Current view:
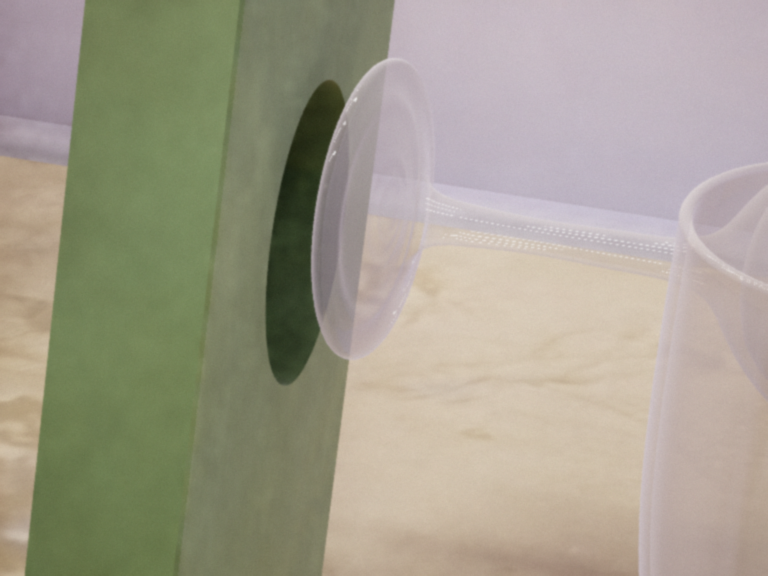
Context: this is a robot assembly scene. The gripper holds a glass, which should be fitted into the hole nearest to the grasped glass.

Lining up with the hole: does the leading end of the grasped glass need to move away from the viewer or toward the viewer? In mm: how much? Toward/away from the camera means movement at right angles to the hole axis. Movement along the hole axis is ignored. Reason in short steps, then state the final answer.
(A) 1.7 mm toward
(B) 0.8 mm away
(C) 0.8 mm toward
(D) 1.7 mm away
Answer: Leading end at (370, 208), hole at (309, 233)
Gap along the axis ≈ 13.6 mm
Pushed straight in, it lands at (312, 200)
Its miss has a component of 1.7 px toward the viewer
Scale that way ≈ 0.98 px/mm
Offset = 1.7 / 0.98 = 1.7 mm
Answer: D

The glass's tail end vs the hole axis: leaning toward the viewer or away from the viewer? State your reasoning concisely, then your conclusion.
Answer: If it were straight, the glass would be seen about 79° from end-on
It's seen about 70° from end-on
Its tail end leans 79 - 70 = 9° toward the viewer, so its leading end points away from the viewer
Answer: Toward

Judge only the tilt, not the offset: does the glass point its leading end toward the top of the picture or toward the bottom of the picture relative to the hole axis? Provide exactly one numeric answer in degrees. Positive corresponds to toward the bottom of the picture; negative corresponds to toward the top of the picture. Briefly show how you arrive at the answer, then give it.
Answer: Leading end at (370, 208)
50 mm back along its center line: (579, 243)
If it were straight, that would be at (585, 241)
The difference has a component of 3.3 px toward the bottom of the picture
At about 4.49 px/mm, that's 3.3 / 4.49 = 0.7 mm
Its tail end leans asin(0.7 / 50) = 1° that way, so its leading end points toward the top of the picture
Answer: -1

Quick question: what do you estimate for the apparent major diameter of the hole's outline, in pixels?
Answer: 309

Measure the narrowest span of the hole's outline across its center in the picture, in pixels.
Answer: 69

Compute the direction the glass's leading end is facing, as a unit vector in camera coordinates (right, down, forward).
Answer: [-0.93, -0.17, 0.33]

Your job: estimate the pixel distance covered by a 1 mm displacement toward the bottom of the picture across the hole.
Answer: 4.3
